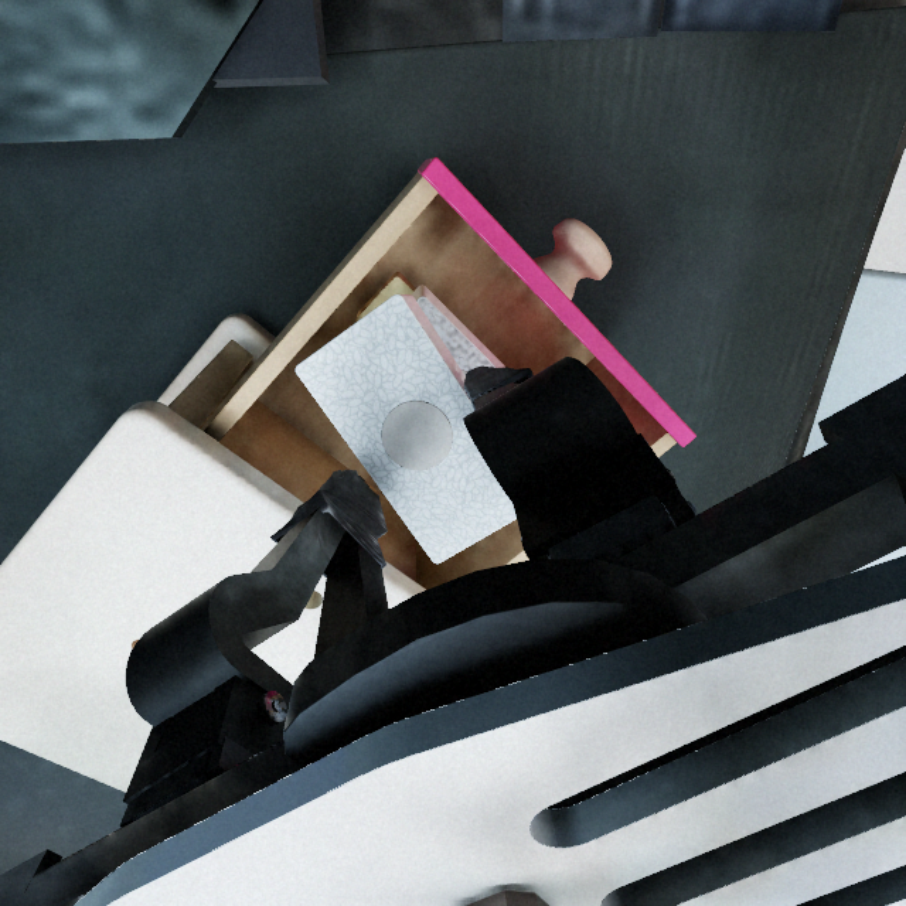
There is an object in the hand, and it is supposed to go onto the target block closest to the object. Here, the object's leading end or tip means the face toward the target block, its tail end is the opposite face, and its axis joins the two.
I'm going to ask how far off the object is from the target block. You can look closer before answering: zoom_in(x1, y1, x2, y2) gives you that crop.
zoom_in(170, 150, 660, 640)
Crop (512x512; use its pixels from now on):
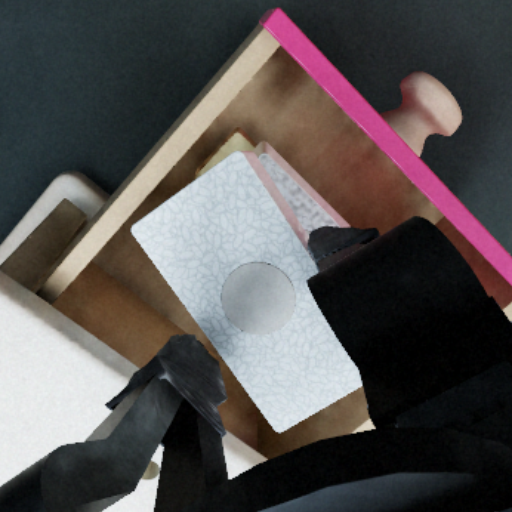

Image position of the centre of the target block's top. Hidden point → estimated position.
[299, 257]

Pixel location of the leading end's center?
[268, 284]

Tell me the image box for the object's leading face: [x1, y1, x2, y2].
[152, 148, 382, 406]

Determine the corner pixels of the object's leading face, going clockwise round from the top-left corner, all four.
[152, 219], [252, 148], [382, 348], [283, 406]

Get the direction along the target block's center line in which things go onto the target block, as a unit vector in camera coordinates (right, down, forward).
[-0.06, -0.46, 0.89]

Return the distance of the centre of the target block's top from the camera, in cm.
21.2 cm

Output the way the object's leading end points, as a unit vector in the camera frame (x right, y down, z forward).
[0.08, -0.26, 0.96]

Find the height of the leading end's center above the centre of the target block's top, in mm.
34.3 mm

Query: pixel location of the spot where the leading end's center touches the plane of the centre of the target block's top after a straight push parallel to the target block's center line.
[266, 244]

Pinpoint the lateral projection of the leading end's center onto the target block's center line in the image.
[307, 299]

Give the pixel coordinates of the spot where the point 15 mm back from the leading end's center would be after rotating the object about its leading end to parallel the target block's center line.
[269, 306]

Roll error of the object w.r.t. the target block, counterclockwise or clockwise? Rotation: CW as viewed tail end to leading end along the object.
clockwise

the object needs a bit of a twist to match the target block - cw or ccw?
ccw

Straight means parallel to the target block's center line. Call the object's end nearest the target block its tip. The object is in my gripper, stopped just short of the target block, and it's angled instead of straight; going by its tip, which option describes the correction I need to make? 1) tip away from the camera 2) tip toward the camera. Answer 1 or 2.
2

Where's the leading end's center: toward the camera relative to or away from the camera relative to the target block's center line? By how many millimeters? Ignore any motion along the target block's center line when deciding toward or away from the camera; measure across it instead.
toward, 6.5 mm

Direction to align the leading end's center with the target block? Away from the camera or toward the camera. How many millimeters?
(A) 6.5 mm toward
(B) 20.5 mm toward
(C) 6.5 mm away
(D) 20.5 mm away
C
